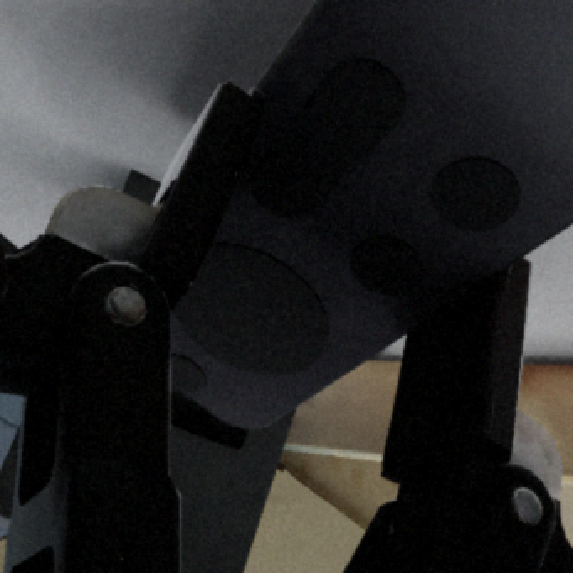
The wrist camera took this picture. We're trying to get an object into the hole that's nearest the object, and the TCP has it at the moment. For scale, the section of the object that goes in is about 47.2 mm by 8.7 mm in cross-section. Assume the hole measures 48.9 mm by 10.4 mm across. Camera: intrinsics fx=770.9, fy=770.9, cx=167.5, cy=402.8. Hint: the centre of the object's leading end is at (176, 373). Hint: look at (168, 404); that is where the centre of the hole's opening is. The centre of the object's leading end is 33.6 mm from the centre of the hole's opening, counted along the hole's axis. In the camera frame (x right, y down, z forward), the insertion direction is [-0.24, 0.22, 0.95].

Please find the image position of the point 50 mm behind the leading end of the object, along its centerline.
(288, 265)

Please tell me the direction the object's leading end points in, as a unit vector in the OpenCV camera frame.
[-0.40, 0.37, 0.84]

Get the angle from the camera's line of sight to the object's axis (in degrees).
34.9 degrees

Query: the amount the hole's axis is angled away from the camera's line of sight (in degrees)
18.7 degrees

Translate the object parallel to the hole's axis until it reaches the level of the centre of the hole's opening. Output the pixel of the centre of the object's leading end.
(146, 403)

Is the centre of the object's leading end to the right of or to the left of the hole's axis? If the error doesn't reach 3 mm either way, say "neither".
Left

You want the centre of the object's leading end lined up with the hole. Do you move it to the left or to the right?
Right

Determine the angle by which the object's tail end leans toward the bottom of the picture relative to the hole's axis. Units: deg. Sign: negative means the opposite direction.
-9.8

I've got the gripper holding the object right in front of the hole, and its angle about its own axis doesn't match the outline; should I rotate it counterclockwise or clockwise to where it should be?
Rotate it 11.4° counterclockwise.

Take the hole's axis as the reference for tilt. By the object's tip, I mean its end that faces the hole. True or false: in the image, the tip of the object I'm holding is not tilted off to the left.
False

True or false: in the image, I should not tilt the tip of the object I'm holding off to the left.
True

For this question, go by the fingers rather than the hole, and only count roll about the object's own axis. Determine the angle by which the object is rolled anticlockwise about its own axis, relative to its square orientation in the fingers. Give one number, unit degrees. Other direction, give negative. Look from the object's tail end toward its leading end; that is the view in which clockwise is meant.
-11.2
